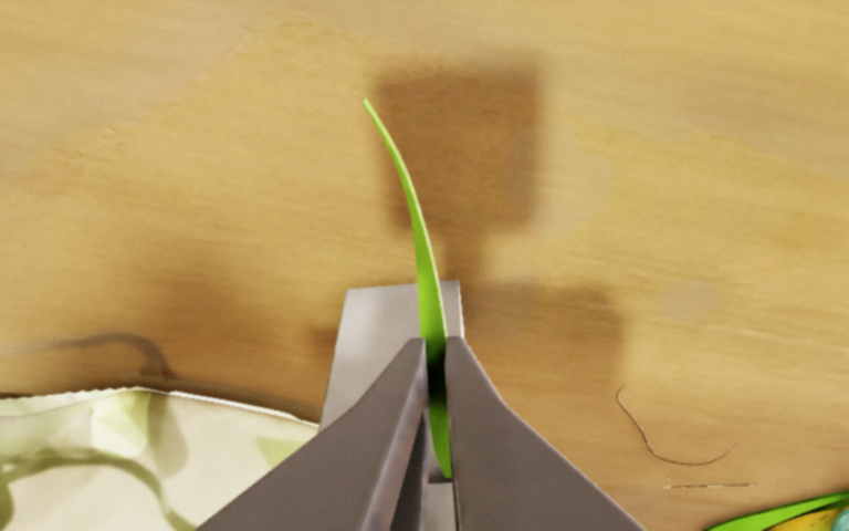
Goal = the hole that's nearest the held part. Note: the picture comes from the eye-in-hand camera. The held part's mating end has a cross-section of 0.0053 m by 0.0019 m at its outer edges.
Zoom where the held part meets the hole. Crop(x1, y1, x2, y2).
crop(360, 350, 540, 530)
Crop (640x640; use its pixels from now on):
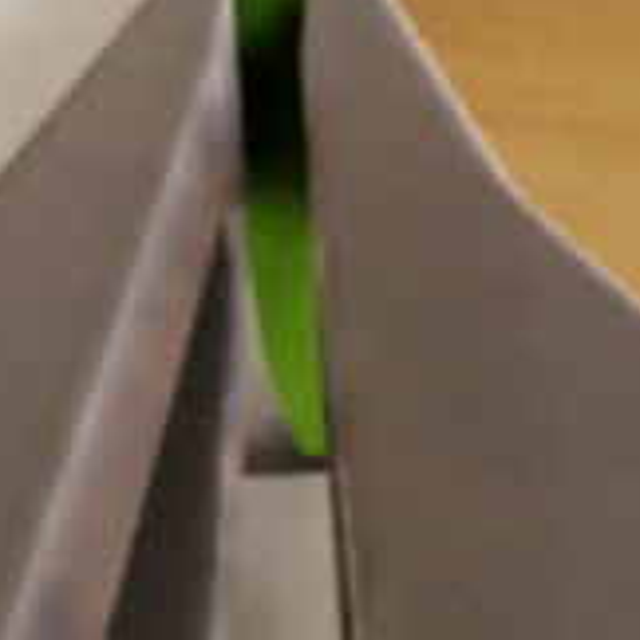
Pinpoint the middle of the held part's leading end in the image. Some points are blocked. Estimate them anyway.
(320, 443)
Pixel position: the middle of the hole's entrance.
(278, 445)
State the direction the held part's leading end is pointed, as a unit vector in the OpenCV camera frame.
[0.12, 0.90, 0.42]
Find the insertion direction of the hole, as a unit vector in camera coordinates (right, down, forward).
[0.12, 0.81, 0.58]
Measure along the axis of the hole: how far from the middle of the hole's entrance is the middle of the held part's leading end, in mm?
2.5 mm
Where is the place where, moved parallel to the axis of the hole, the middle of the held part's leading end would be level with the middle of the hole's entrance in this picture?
(323, 466)
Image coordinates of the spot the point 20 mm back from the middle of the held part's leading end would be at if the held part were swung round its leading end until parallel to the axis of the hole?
(287, 233)
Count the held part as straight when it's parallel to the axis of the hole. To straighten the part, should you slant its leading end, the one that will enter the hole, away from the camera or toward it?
away
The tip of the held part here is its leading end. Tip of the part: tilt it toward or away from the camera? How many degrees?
Away, 11°
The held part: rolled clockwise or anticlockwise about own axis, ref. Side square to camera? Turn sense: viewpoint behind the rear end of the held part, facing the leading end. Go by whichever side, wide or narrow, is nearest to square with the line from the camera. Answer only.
clockwise
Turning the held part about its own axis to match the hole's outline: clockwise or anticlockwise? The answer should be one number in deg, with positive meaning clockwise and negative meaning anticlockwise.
-10
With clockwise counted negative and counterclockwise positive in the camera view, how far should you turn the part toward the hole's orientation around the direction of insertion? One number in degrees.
+10°
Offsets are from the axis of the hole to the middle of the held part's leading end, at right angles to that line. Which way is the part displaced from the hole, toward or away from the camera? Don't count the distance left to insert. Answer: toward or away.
toward
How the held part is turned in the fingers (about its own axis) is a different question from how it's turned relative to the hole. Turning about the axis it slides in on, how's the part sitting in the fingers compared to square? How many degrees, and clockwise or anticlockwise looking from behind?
9 degrees clockwise
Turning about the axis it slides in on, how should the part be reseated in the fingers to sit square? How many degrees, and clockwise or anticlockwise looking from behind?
9 degrees anticlockwise
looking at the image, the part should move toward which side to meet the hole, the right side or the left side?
the left side
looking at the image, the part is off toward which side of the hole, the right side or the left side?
the right side
